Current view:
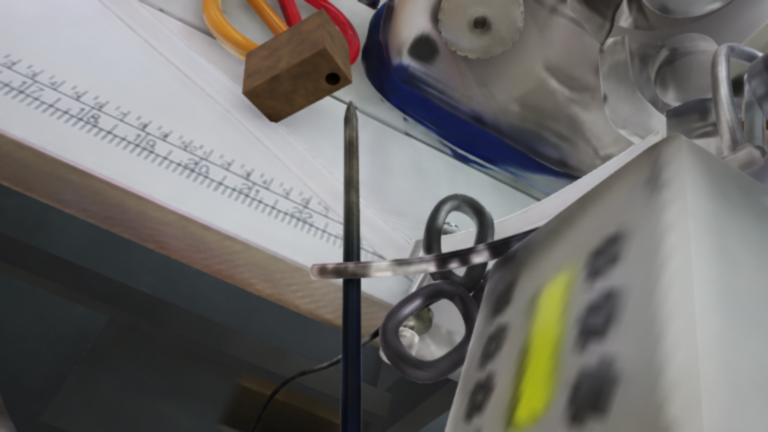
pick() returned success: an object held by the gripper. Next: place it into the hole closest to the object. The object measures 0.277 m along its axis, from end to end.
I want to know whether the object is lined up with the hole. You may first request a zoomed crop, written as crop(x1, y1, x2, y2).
crop(300, 30, 410, 140)
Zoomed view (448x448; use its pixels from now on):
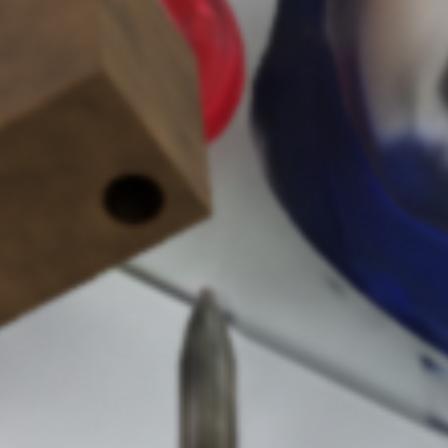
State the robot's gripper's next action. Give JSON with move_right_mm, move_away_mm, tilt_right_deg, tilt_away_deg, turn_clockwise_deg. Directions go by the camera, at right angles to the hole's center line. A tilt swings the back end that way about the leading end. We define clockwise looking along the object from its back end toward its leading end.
{"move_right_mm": -7.6, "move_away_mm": 2.7, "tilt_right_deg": 4, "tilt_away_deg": -2, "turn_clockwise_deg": 0}
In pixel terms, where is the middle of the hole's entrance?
x=133, y=199
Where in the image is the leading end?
x=207, y=291
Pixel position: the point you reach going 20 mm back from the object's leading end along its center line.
x=205, y=417
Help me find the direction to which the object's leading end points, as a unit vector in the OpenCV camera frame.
[-0.03, -0.81, 0.59]
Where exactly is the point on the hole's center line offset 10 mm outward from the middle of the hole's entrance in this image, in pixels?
x=137, y=252
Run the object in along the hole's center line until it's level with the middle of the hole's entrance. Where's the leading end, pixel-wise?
x=195, y=176
